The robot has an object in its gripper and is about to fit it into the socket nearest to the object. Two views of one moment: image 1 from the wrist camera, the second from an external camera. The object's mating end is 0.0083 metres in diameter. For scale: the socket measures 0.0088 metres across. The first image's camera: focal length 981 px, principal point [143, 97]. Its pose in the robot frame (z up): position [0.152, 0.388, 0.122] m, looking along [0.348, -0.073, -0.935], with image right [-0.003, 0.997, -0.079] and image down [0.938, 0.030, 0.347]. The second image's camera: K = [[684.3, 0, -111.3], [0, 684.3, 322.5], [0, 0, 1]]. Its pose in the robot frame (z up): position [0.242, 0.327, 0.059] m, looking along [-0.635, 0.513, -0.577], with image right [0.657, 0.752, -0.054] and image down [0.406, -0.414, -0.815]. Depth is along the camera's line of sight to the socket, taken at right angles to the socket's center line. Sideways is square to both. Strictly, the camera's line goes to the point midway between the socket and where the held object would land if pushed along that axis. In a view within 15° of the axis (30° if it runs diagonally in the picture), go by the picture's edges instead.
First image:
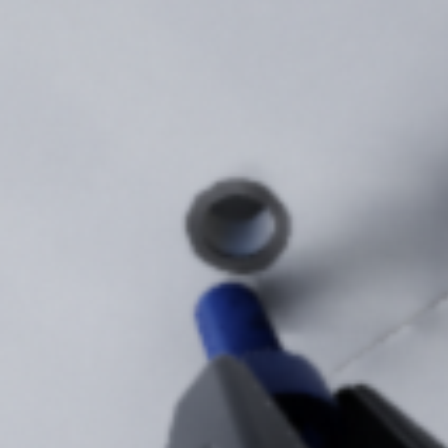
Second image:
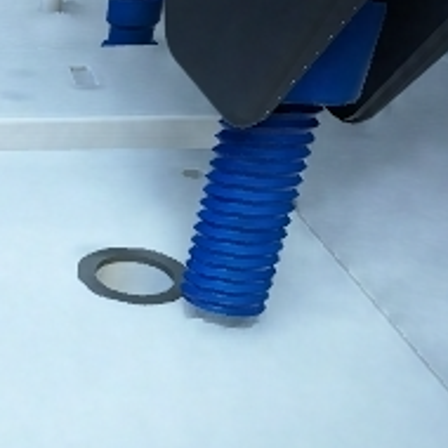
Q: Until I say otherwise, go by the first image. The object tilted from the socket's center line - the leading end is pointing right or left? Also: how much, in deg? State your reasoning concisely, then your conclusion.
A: Leading end at [226, 309]
10 mm back along its center line: [244, 351]
If it were straight, that would be at [226, 358]
The difference has a component of 17.7 px right
At about 8.87 px/mm, that's 17.7 / 8.87 = 2.0 mm
Its tail end leans asin(2.0 / 10) = 12° that way, so its leading end points left
Answer: left, 12 deg

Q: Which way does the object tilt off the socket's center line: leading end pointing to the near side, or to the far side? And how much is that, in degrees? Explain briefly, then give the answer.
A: Leading end at [226, 309]
10 mm back along its center line: [244, 351]
If it were straight, that would be at [226, 358]
The difference has a component of 5.3 px to the near side
At about 7.48 px/mm, that's 5.3 / 7.48 = 0.7 mm
Its tail end leans asin(0.7 / 10) = 4° that way, so its leading end points to the far side
Answer: far side, 4 deg

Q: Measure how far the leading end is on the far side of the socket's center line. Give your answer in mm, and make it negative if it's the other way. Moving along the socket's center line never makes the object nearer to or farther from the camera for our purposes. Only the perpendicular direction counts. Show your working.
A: The first image: leading end at [226, 309], socket at [237, 227]
The second image: leading end at [220, 300], socket at [134, 274]
Let g be the gap along the axis, d the offset away from the first image's camera, and s the offset to the right in the first image
s ≈ -1.4 mm
In the first image it looks 10.0 mm out along the axis: 0.47 g + 0.88 d + 0.01 s = 10.0
In the second image it looks -1.4 mm out along the axis: 0.86 g - 0.22 d + 0.46 s = -1.4
Solving: g = 1.8 mm, d = 10.4 mm
Answer: +10.4
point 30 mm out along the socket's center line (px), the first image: [240, 380]
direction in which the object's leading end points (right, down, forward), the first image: [-0.12, -0.27, 0.96]
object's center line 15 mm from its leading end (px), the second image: [259, 153]
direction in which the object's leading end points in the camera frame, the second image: [-0.04, 0.91, 0.41]
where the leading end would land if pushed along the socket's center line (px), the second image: [217, 313]
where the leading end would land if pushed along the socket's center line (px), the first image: [226, 302]
